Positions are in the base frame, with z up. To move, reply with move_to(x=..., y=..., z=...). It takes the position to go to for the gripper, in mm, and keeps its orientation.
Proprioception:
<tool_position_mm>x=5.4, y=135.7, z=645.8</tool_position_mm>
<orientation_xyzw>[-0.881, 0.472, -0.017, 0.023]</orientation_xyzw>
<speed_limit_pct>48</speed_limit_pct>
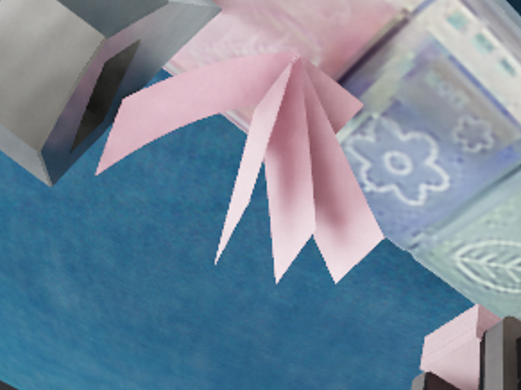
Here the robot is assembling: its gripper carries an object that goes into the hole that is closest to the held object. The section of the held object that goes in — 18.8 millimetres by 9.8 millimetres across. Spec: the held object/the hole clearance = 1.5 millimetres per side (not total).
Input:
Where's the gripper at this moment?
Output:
x=5.4, y=135.7, z=645.8
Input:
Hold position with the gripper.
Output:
move_to(x=5.4, y=135.7, z=645.8)
